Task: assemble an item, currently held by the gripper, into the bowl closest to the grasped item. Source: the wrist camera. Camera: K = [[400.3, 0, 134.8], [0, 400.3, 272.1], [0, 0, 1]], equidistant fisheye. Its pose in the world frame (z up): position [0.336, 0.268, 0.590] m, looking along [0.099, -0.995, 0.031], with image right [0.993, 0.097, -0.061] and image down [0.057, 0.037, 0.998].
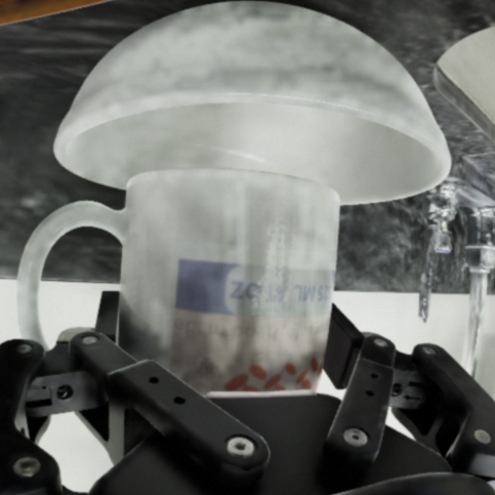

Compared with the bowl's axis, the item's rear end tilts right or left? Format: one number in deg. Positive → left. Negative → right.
1

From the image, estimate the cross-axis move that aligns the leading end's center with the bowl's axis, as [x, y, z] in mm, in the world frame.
[3.9, 9.7, 0.0]

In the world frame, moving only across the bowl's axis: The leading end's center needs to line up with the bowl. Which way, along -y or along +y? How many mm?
+y, 9.7 mm

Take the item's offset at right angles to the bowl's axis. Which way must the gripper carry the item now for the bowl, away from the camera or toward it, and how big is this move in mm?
Toward the camera, 7.7 mm.

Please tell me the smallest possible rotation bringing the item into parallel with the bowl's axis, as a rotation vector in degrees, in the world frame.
[-2, 0, 0]

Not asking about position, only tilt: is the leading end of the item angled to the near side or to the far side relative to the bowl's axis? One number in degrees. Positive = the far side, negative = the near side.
-2
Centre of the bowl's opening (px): (252, 175)
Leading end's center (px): (233, 189)
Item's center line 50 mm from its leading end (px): (223, 318)
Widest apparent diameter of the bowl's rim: 375 px
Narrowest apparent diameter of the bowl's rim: 98 px
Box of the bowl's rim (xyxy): [64, 104, 438, 205]
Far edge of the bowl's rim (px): (248, 204)
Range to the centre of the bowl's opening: 15.0 cm
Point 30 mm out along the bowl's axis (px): (249, 257)
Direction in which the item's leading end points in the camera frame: [0.07, -1.00, -0.07]
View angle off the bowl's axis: 77°
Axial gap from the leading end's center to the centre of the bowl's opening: 3.9 mm
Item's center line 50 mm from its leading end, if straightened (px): (225, 319)
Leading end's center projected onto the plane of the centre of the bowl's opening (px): (233, 179)
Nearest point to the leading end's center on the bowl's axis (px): (252, 186)
